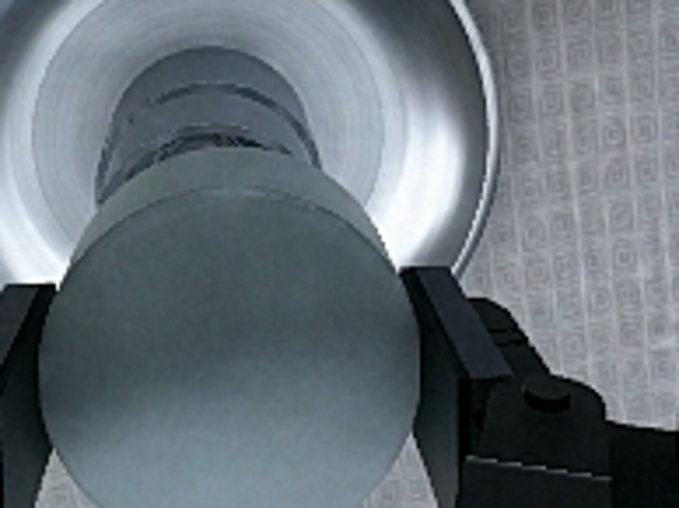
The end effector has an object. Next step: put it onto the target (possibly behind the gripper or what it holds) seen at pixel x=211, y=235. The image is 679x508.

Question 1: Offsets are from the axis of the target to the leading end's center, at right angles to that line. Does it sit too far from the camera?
No.

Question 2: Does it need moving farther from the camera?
Yes.

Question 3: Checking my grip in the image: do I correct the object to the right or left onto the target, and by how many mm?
Left, 2.9 mm

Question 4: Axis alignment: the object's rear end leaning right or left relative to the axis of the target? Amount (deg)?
left, 1°

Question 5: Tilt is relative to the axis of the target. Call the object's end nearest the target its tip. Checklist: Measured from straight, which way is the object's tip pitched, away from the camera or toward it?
The tip is pitched 6° away from the camera.

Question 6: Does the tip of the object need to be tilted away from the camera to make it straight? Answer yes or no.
no
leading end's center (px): [231, 308]
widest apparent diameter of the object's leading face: 334 px
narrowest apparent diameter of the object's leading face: 319 px
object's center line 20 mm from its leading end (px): [232, 369]
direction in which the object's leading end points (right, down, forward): [-0.06, -0.10, 0.99]
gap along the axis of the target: 38.5 mm
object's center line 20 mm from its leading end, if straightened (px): [235, 383]
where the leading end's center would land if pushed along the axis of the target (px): [225, 207]
